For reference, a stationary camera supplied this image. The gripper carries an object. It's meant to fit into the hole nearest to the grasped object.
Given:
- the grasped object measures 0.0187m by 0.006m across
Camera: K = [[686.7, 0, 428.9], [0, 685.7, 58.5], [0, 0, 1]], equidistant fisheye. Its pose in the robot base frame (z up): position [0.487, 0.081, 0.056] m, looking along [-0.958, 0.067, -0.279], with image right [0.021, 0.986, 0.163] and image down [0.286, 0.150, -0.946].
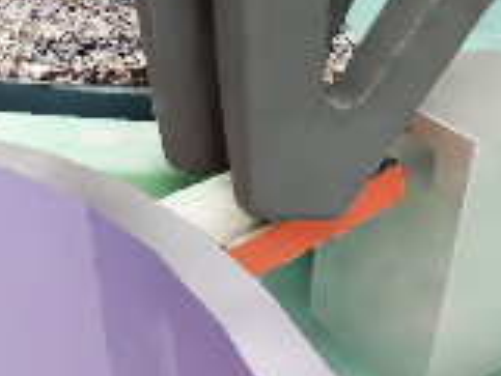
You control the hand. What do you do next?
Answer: Tilt the object's back end 10.6 degrees up in the image, pivoting on its leading end. Roll it 9.7 degrees clockwise, as seen from its back end. Move the object 1.6 mm up in the image and 2.9 mm towards the camera. Then guide it straight in.
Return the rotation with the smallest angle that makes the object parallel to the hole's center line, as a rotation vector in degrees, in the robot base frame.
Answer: [-7, -7, -4]
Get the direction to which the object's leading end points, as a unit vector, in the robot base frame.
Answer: [-0.71, 0.68, 0.17]
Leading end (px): [361, 163]
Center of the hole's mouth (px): [388, 146]
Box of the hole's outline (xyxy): [345, 101, 437, 195]
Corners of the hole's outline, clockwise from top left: [350, 101], [437, 150], [429, 195], [345, 142]
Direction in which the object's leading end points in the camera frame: [0.68, -0.27, 0.68]
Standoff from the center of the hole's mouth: 3.4 mm
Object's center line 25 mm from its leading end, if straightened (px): [208, 196]
